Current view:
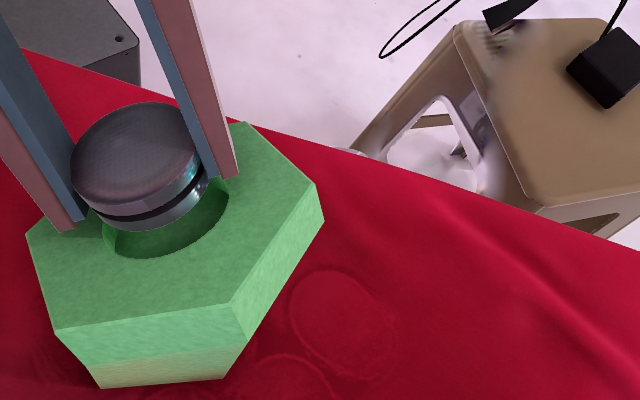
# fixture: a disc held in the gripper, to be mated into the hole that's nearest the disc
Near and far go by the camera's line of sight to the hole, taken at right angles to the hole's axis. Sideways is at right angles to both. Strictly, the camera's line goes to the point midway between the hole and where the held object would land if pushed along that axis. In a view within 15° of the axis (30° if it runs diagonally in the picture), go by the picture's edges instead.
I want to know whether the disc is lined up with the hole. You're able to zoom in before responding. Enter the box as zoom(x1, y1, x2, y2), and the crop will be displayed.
zoom(60, 100, 300, 340)
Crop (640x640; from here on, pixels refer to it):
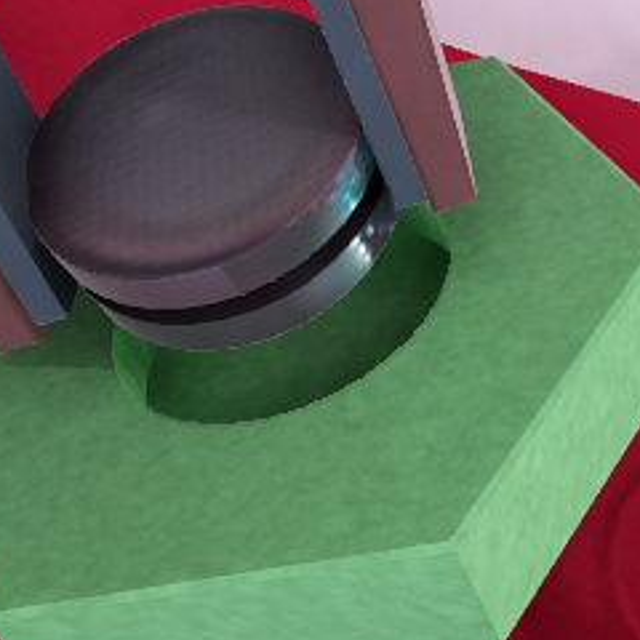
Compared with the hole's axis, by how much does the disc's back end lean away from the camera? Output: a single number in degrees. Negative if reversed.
-12
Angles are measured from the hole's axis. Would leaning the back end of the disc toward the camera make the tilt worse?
Yes
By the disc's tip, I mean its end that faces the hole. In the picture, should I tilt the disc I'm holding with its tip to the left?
Yes
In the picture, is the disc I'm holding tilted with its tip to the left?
No
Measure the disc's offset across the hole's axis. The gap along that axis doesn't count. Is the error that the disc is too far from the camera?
Yes
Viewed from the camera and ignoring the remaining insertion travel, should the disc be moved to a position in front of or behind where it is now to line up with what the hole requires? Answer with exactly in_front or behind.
in_front
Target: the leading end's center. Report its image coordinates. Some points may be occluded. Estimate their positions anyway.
[245, 211]
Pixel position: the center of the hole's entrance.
[281, 288]
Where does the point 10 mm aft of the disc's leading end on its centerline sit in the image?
[204, 150]
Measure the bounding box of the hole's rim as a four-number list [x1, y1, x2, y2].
[112, 174, 450, 423]
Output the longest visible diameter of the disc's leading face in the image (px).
337
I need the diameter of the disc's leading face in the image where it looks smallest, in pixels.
241
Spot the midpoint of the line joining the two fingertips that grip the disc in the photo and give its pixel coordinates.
[236, 208]
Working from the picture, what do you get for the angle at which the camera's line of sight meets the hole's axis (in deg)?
52
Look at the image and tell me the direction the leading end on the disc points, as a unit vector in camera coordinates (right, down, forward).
[0.13, 0.55, 0.83]
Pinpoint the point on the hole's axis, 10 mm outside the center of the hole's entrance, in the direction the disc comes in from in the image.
[243, 215]
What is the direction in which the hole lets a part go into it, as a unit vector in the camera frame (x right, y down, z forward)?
[0.18, 0.71, 0.68]
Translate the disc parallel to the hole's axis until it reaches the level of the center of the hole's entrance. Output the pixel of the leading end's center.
[271, 259]
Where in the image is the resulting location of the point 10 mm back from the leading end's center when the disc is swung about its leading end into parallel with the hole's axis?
[205, 134]
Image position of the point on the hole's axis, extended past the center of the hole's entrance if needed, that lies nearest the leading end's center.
[256, 240]
